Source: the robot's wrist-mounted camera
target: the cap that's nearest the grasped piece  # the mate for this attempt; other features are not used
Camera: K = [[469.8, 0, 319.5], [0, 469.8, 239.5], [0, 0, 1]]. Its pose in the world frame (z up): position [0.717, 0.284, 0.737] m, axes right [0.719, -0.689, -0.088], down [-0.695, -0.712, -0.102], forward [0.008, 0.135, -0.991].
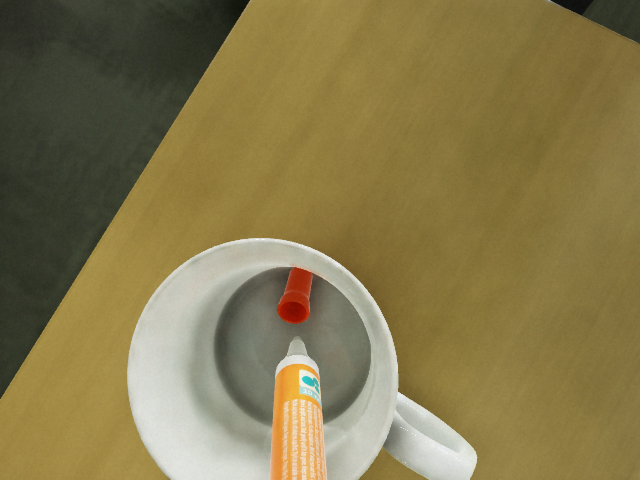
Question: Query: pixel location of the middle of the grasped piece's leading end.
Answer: (297, 339)
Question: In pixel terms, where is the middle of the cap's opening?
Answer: (293, 311)
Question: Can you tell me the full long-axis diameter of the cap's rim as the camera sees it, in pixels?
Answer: 27 px
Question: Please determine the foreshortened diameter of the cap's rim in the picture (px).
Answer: 19 px
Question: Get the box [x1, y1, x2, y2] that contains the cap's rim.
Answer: [279, 301, 306, 321]
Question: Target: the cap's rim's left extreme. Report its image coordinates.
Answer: (279, 309)
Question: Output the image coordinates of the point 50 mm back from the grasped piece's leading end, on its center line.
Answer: (297, 419)
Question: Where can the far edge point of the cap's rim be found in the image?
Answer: (291, 321)
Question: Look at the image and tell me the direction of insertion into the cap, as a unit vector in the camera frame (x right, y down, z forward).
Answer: [0.10, -0.57, 0.82]
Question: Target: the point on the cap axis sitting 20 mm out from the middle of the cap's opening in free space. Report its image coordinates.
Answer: (286, 343)
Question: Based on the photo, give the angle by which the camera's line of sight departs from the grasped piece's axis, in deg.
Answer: 31 degrees
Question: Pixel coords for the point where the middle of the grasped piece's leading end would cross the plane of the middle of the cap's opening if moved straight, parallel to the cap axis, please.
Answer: (302, 308)
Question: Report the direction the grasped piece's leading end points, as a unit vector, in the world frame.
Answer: [0.20, 0.40, -0.90]
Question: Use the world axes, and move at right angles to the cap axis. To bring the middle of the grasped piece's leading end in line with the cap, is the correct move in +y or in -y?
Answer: +y
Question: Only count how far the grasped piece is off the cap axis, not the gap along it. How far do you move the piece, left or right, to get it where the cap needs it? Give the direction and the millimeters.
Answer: 4 mm left
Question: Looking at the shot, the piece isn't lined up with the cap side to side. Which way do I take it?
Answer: Left
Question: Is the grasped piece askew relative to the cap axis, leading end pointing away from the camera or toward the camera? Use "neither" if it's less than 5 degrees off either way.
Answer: away
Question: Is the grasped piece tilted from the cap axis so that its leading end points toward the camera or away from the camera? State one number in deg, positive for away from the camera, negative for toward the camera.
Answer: 17
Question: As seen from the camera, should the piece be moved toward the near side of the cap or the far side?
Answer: far
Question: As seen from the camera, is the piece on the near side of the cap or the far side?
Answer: near
